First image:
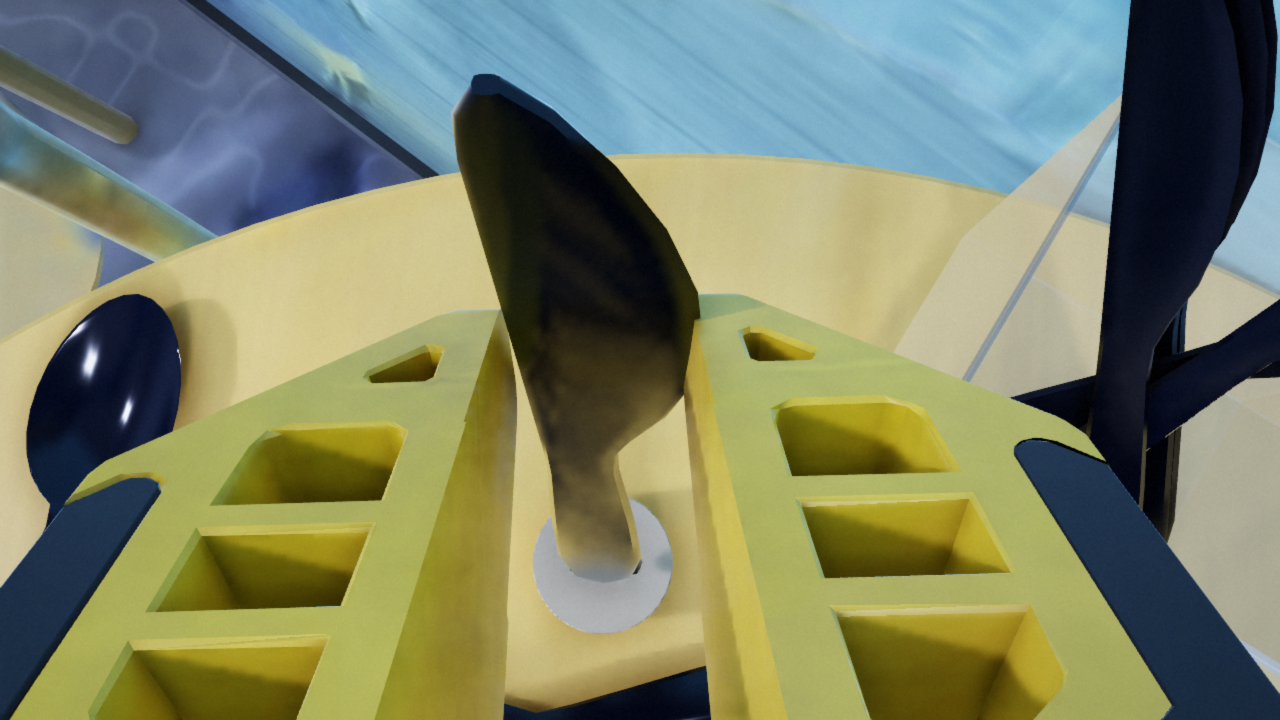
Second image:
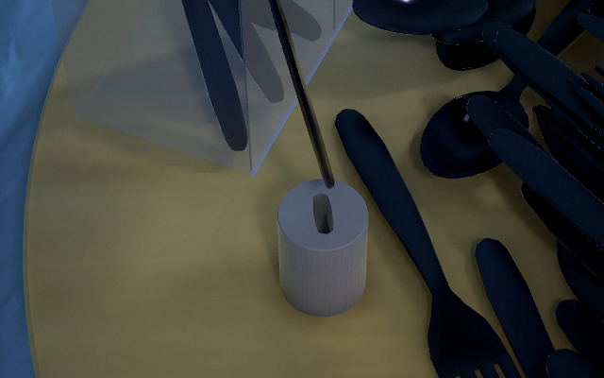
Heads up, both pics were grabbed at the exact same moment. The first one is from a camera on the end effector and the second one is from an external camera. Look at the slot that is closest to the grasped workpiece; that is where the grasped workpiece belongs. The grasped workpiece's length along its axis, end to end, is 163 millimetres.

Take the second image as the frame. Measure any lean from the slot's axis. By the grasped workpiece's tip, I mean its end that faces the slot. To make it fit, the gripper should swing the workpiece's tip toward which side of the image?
Left

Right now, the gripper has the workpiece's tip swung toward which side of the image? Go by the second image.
Right

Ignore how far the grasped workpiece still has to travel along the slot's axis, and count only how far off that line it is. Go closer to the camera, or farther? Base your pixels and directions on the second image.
Closer.

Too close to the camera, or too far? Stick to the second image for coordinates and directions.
Too far.

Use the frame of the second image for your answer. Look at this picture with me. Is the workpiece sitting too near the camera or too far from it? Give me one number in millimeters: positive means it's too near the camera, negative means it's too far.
-0.7 mm

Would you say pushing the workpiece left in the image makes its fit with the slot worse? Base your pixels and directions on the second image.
No
